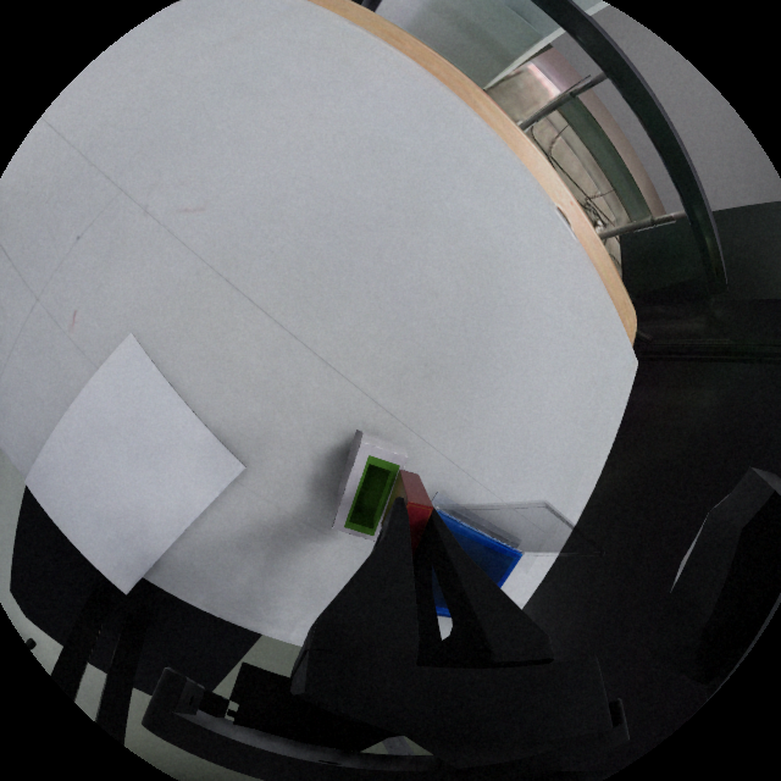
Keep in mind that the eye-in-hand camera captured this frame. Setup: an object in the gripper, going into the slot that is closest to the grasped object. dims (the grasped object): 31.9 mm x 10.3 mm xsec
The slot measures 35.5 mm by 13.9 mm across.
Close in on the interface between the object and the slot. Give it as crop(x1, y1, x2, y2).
crop(310, 410, 470, 570)
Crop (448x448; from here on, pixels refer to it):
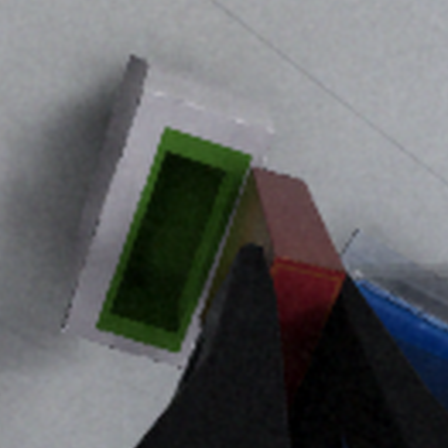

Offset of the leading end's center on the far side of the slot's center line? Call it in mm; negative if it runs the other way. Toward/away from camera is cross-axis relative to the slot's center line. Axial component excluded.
-0.4
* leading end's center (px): (250, 248)
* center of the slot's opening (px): (171, 246)
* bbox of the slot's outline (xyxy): [109, 150, 237, 333]
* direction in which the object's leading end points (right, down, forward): [-0.05, -0.04, 1.00]
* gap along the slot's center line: 4.7 mm
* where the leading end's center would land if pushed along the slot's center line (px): (249, 239)
